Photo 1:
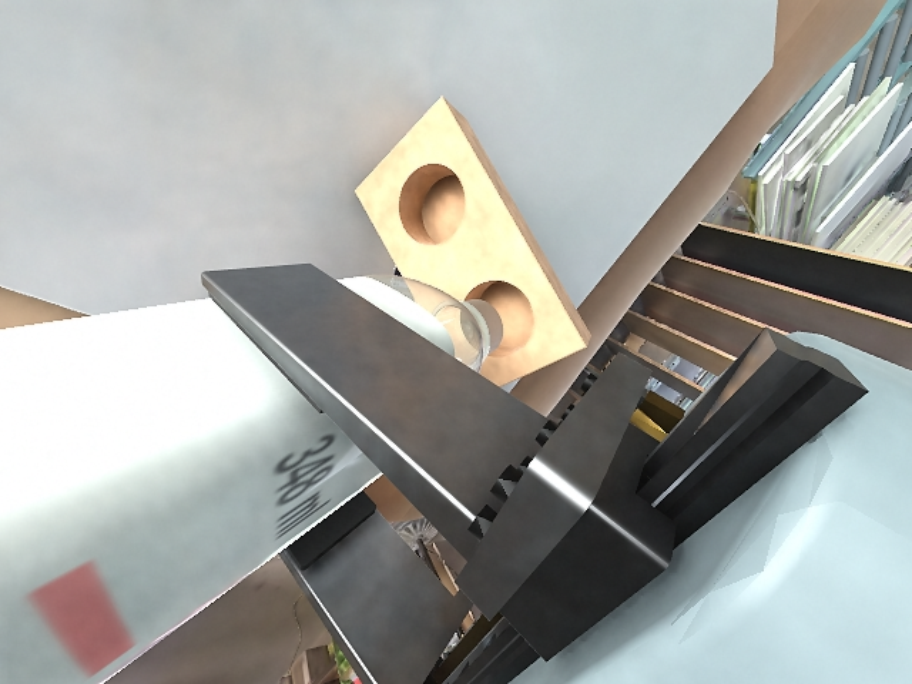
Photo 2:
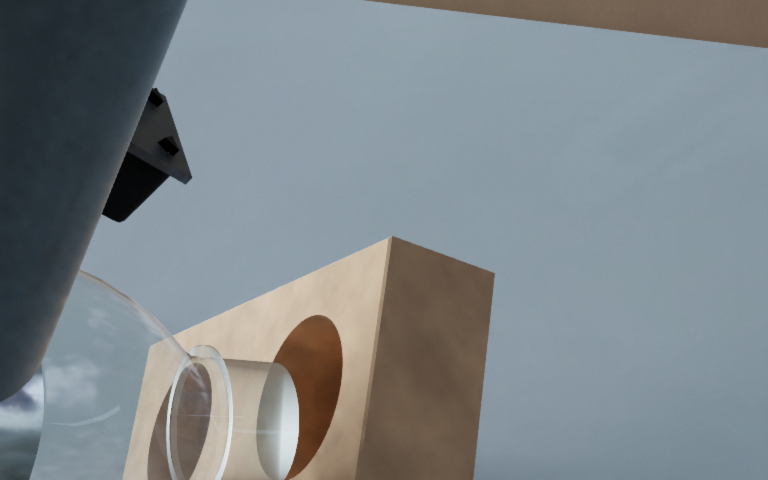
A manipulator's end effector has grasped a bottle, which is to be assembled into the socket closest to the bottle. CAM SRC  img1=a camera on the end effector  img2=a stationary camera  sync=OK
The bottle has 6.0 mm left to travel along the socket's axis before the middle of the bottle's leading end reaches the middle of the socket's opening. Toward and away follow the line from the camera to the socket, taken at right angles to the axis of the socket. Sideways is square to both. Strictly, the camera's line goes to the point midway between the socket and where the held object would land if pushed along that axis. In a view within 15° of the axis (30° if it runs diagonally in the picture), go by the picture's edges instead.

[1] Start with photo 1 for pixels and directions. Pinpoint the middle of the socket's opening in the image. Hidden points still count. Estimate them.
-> x=495, y=319
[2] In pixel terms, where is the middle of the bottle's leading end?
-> x=477, y=327
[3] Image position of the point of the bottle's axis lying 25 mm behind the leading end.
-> x=452, y=338
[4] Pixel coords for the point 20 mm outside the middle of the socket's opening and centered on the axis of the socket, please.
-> x=482, y=325
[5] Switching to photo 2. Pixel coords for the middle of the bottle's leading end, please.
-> x=270, y=425
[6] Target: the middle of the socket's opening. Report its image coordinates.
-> x=297, y=396
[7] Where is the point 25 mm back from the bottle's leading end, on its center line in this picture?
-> x=179, y=422
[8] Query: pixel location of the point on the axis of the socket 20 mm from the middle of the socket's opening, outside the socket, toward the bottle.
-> x=230, y=377
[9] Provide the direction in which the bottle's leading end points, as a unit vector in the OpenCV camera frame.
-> [0.86, 0.11, 0.50]
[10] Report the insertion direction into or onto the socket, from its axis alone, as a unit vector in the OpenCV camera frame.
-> [0.83, 0.30, 0.46]
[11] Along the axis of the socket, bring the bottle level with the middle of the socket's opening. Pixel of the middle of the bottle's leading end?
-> x=290, y=431
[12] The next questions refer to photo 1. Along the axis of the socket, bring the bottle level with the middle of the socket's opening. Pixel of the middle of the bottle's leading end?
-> x=481, y=325
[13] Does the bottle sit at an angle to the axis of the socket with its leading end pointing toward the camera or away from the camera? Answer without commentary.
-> toward
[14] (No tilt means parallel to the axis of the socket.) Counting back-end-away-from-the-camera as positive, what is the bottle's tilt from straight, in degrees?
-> 11 degrees
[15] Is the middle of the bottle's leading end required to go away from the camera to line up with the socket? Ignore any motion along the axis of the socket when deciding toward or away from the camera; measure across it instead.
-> no
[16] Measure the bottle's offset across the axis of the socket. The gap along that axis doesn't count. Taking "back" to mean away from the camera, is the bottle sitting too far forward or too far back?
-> too far back
